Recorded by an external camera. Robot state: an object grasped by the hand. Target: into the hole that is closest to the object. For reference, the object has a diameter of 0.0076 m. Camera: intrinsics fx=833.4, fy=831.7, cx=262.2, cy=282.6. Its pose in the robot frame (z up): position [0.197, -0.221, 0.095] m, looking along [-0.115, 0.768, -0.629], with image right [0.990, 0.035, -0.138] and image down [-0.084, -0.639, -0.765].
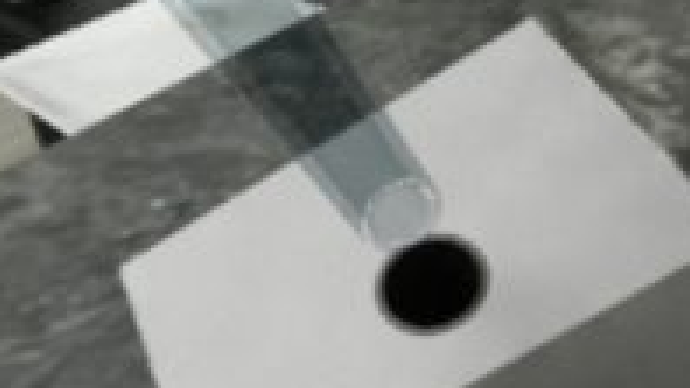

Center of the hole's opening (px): [430, 282]
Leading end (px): [400, 215]
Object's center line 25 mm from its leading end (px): [257, 24]
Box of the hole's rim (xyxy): [382, 239, 481, 327]
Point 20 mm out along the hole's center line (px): [371, 166]
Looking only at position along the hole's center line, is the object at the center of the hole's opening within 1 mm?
No
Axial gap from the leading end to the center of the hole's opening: 12.3 mm
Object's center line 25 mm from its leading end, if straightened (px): [296, 7]
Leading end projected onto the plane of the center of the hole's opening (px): [433, 281]
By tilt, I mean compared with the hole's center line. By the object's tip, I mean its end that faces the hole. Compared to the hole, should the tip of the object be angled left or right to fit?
Left.
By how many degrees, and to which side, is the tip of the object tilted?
6° to the right
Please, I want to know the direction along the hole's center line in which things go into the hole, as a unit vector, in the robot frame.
[0.26, 0.32, -0.91]
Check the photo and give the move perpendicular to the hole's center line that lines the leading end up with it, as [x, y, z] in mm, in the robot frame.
[-0.3, -0.1, -0.1]
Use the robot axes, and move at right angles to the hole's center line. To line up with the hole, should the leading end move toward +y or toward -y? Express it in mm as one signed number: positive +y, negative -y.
-0.1
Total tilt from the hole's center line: 6 deg
